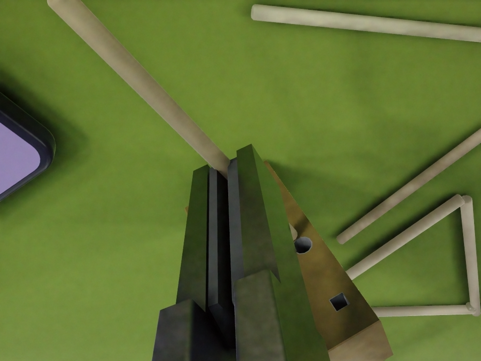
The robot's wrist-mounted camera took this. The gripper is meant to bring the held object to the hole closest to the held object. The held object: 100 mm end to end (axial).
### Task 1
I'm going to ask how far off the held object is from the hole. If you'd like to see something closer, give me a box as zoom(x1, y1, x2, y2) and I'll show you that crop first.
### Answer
zoom(260, 180, 360, 280)
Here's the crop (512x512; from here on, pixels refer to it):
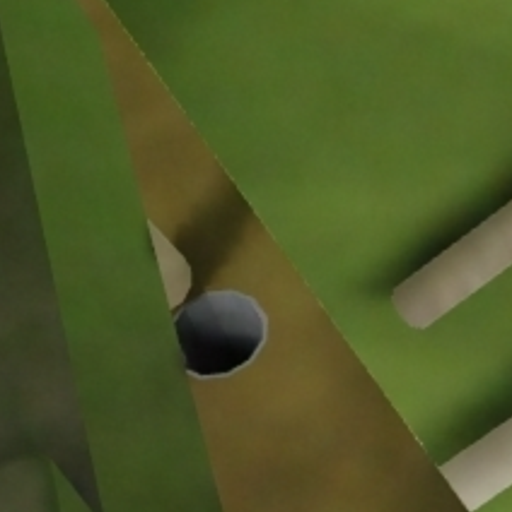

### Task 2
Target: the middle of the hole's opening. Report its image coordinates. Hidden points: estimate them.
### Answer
(216, 333)

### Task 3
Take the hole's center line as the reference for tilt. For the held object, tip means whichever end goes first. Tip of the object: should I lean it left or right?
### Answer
Left.

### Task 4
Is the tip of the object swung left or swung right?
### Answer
It's swung right.

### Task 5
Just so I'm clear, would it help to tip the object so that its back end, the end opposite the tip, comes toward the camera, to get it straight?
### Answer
No

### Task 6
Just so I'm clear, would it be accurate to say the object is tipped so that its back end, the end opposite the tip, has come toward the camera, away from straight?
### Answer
Yes

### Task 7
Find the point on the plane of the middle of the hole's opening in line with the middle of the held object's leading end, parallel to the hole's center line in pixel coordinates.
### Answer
(165, 291)

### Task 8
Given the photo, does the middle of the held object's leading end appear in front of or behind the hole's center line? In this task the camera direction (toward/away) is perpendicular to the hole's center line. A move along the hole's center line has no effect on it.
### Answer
Behind

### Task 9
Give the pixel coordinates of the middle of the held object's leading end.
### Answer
(162, 285)

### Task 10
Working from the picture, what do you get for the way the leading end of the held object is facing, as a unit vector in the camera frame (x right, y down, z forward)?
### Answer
[0.44, 0.46, 0.77]
